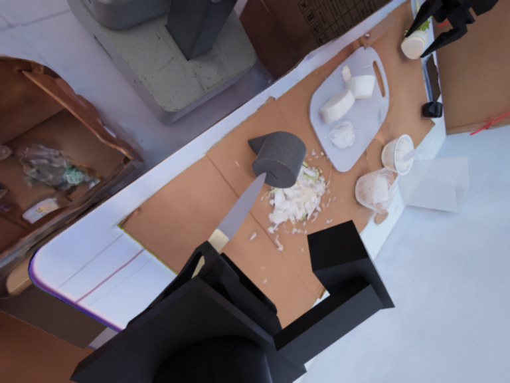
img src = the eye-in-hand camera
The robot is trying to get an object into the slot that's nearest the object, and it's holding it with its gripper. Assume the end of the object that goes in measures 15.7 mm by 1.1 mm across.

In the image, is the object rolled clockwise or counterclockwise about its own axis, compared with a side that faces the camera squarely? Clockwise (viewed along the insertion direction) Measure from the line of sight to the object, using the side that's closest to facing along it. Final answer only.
clockwise
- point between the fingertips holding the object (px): [210, 251]

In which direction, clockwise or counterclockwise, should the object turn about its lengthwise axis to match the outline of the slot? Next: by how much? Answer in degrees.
Can't tell exactly from this view: probably between 24° clockwise and 14° counterclockwise. I'd look again from closer, or from another side.
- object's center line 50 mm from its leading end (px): [247, 199]
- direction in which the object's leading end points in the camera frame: [0.48, -0.71, 0.52]
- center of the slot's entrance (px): [273, 174]

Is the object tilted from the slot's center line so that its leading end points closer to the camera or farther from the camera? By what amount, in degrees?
farther, 6°
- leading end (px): [265, 172]

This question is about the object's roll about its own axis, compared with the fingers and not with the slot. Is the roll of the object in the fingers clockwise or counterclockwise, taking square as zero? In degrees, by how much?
Unclear from this view: somewhere between 30° clockwise and 7° counterclockwise. I'd look again from closer, or from another side.

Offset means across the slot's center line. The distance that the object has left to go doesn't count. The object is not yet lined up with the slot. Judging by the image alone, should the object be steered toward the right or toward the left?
Toward the right

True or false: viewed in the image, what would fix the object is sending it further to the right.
True
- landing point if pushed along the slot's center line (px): [266, 170]
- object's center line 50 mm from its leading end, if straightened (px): [251, 203]

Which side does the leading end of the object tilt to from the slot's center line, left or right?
right

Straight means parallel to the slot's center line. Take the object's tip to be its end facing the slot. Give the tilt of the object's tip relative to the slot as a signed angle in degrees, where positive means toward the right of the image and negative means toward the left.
+7°

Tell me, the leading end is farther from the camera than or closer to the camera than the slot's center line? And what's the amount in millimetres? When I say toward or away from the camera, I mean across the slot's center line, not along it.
Unclear from this view: somewhere between 7.0 mm closer and 4.0 mm farther. I'd look again from closer, or from another side.
